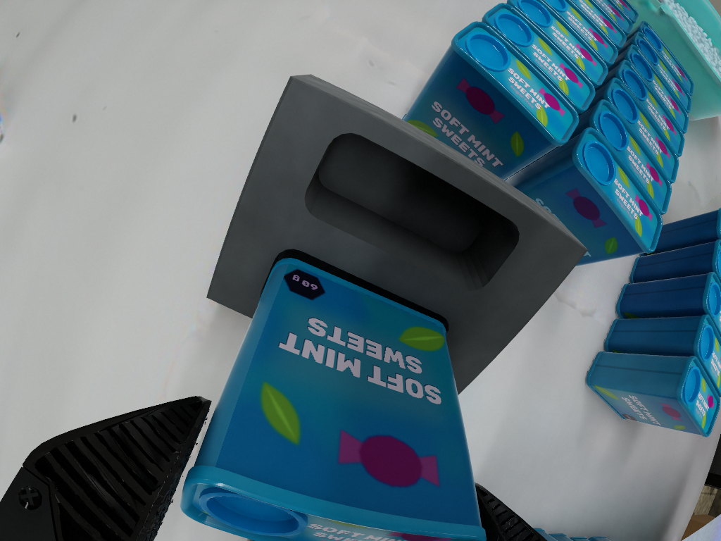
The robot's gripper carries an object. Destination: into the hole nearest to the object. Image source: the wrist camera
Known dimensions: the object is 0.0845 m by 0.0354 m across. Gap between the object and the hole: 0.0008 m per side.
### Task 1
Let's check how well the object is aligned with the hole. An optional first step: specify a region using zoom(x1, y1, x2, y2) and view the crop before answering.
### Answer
zoom(160, 131, 570, 541)
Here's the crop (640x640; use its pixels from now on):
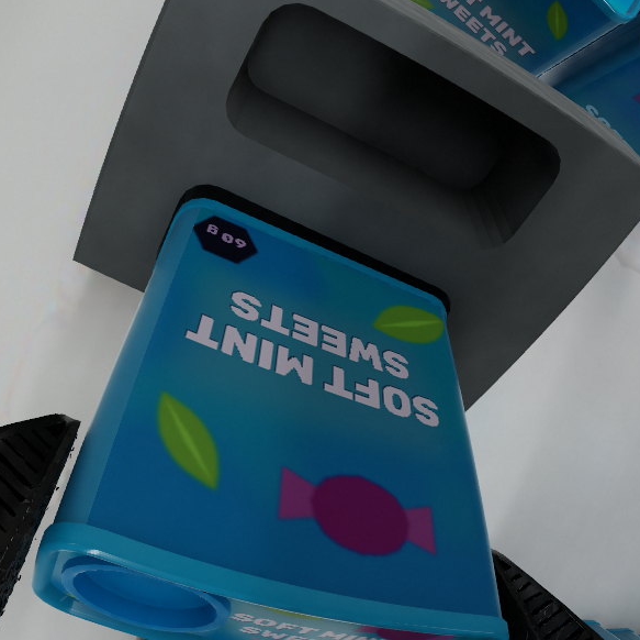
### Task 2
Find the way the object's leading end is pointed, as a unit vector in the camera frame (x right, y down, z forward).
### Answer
[0.03, -0.50, 0.86]
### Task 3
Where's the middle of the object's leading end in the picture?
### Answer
(301, 295)
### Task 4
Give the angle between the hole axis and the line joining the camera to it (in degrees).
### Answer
38°
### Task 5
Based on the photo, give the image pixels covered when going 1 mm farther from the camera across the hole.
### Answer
2.7
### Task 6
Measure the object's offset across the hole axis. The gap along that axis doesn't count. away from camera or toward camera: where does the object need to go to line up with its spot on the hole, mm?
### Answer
toward camera, 1.9 mm
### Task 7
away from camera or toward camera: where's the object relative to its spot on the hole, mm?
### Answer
away from camera, 1.9 mm
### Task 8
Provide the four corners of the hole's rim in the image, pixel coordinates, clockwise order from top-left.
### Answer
(191, 173), (462, 298), (396, 375), (148, 272)
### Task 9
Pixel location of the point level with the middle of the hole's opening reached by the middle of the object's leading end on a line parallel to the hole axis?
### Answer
(302, 292)
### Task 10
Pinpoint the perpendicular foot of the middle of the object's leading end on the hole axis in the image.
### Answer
(304, 290)
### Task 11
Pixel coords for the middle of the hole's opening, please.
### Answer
(305, 287)
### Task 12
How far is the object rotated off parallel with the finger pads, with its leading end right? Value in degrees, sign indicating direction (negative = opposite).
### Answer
0
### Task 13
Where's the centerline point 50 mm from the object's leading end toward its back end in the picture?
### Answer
(291, 431)
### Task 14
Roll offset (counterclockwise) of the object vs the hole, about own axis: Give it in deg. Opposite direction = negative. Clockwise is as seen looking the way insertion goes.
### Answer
1
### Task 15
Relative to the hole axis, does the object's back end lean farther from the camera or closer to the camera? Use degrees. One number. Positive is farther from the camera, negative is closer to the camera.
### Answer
-1
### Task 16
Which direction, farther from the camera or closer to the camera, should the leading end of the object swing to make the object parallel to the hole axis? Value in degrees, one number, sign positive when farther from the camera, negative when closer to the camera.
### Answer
-1
